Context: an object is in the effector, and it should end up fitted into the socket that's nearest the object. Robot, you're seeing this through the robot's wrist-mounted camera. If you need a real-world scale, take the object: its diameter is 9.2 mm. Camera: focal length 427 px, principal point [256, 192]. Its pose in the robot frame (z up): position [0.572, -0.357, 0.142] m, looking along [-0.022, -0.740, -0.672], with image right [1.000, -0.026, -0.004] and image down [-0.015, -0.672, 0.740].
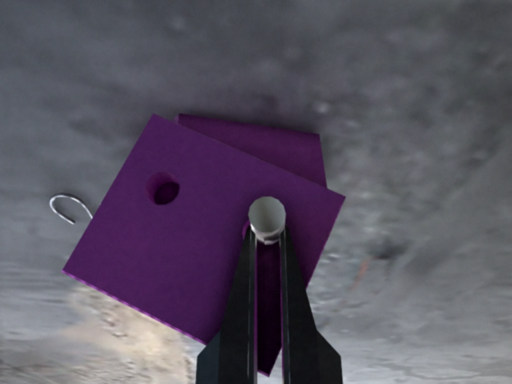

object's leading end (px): [268, 228]
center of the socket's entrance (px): [260, 232]
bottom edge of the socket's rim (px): [260, 251]
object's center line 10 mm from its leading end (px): [267, 221]
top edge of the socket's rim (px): [260, 215]
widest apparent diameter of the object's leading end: 32 px
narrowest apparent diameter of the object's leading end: 31 px
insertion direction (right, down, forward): [0.03, 0.27, 0.96]
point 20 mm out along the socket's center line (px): [259, 217]
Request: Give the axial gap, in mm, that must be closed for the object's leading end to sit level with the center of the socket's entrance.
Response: Hard to tell from nearly end-on: about 0 to 11 mm. A side view would help.
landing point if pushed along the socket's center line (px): [268, 229]
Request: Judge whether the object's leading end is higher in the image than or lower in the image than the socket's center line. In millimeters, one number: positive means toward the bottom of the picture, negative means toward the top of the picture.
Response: -0.9
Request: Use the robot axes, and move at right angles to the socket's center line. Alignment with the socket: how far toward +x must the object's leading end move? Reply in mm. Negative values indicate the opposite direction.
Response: -2.3
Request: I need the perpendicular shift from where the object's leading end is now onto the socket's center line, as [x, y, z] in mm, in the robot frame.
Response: [-2.3, -0.4, 0.8]
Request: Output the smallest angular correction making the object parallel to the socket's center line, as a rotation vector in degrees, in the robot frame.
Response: [0, 0, -1]
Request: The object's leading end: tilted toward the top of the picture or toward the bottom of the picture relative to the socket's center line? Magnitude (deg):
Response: 0 degrees
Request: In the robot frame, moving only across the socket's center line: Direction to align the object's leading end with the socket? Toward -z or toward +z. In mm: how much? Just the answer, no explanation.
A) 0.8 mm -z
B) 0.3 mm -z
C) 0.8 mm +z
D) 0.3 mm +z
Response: C
